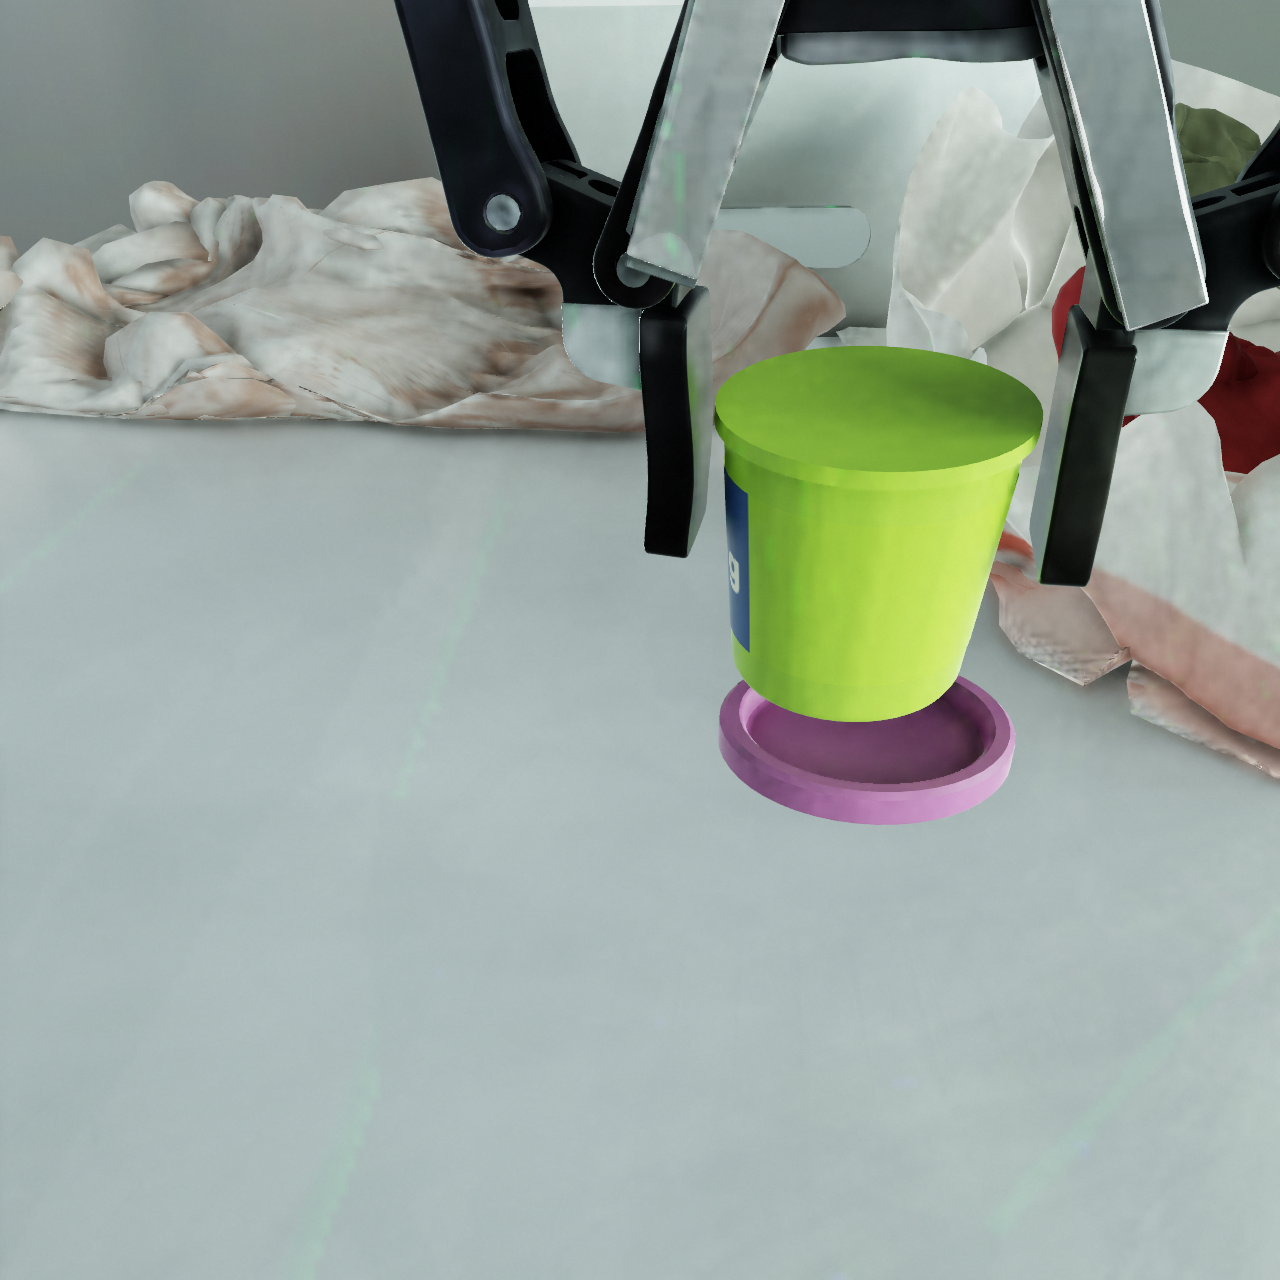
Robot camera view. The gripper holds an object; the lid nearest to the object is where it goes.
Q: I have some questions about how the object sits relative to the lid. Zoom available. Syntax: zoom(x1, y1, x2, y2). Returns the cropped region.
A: zoom(410, 180, 1120, 890)
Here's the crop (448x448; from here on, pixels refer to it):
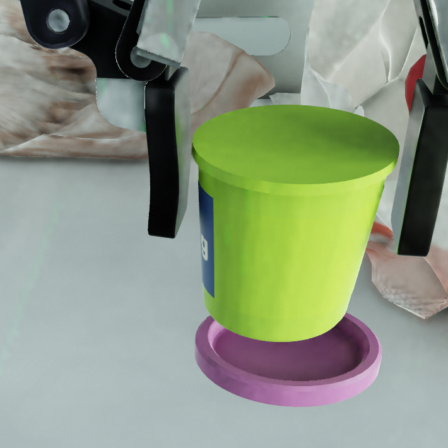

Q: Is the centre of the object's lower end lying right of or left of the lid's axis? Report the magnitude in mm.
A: left, 4 mm

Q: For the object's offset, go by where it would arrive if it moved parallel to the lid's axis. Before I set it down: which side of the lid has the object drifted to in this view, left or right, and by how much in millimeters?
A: Left, 4 millimeters

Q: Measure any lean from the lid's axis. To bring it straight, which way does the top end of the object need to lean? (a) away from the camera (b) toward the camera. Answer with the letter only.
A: a

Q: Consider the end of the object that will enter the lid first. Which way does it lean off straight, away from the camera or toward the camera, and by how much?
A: Away from the camera, 6°

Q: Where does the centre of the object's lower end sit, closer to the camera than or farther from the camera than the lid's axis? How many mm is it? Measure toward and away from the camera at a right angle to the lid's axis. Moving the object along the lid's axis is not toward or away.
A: closer, 4 mm

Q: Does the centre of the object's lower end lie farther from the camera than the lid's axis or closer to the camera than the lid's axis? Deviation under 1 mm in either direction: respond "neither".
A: closer
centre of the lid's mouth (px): (287, 338)
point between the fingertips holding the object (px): (285, 242)
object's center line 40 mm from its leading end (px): (284, 165)
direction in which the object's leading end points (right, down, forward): [0.03, 0.82, 0.57]
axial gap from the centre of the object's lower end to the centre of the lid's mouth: 13 mm
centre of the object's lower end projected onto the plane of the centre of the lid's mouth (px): (270, 343)
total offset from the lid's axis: 6 mm
